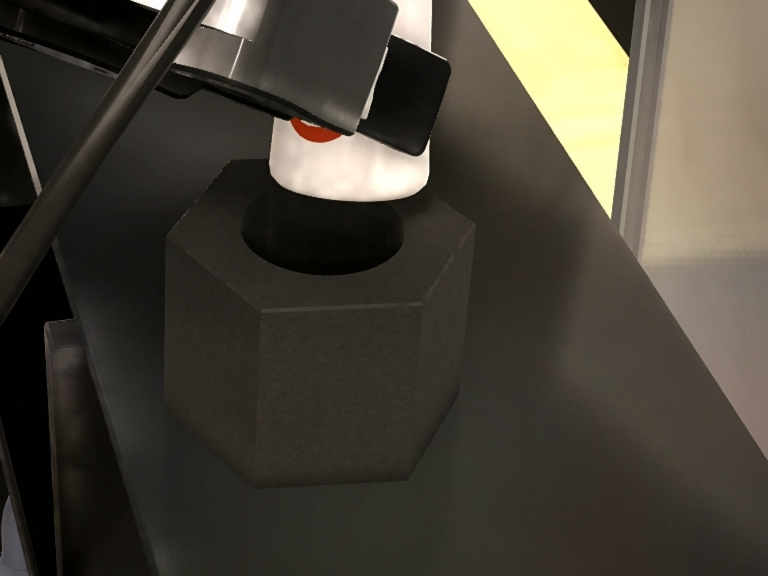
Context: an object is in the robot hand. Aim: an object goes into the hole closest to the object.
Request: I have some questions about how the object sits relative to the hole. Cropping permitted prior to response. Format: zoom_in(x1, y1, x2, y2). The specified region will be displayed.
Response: zoom_in(150, 0, 520, 370)
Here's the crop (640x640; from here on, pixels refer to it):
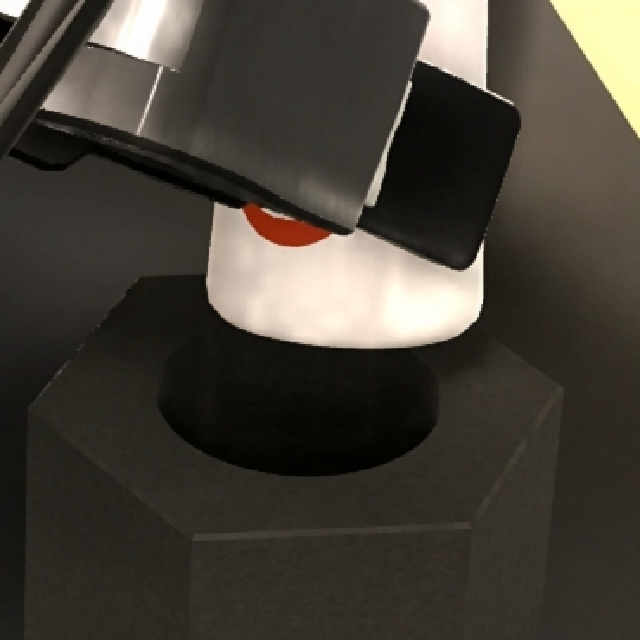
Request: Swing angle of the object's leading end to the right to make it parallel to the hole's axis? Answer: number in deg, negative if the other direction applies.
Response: 0.0
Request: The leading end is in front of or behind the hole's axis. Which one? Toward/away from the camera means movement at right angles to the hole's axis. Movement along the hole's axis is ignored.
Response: Behind
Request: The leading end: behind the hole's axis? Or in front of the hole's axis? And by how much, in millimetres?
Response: 2.9 mm behind
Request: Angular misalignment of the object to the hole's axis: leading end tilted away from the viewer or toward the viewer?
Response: Toward
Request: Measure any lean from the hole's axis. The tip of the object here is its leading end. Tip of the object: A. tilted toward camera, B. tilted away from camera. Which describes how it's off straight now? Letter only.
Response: A
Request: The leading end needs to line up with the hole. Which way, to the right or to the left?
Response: Left
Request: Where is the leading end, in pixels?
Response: (342, 320)
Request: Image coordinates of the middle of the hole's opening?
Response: (298, 394)
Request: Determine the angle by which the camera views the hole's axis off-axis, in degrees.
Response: 56.4
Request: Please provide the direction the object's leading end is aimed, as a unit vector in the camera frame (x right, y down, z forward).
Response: [-0.06, 0.96, 0.29]
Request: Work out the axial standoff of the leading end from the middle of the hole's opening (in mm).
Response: 9.7
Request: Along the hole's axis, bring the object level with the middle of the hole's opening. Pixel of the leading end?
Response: (338, 384)
